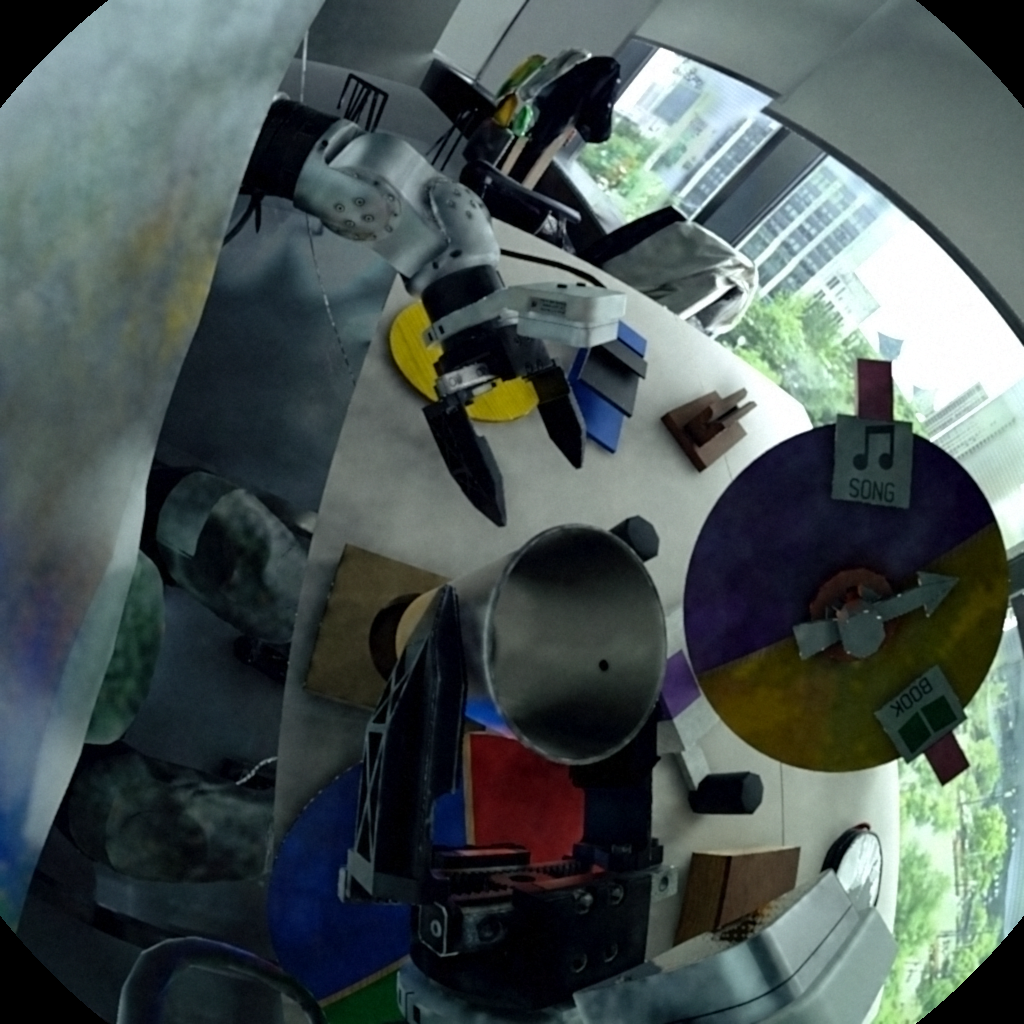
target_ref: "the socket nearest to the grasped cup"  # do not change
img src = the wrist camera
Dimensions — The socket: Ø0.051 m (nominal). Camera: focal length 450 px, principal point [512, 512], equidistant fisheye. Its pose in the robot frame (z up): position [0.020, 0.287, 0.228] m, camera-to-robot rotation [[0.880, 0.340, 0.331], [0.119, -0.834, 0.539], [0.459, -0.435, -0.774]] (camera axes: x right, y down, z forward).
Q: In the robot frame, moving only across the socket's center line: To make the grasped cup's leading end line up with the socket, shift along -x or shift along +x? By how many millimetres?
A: 1 mm -x

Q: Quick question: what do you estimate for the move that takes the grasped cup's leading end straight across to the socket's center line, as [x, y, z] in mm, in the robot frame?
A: [-1.0, 7.0, 0.0]

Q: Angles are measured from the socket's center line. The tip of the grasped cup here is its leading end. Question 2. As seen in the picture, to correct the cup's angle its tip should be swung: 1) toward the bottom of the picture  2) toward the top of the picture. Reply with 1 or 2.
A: 1

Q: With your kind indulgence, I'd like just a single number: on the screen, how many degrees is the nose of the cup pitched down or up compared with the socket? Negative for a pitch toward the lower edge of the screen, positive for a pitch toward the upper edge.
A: +10°

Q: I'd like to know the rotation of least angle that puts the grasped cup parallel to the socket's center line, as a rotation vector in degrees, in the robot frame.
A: [-9, -8, 0]

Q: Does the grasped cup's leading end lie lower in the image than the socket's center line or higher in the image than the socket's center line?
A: lower

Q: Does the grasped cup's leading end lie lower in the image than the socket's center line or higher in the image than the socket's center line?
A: lower
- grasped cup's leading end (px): [448, 644]
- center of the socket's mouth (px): [421, 644]
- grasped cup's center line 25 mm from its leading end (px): [478, 644]
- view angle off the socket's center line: 20 deg
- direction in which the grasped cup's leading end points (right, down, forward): [-0.55, 0.24, 0.80]
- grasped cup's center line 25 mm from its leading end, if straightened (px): [472, 631]
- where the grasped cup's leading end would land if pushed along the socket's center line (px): [420, 658]
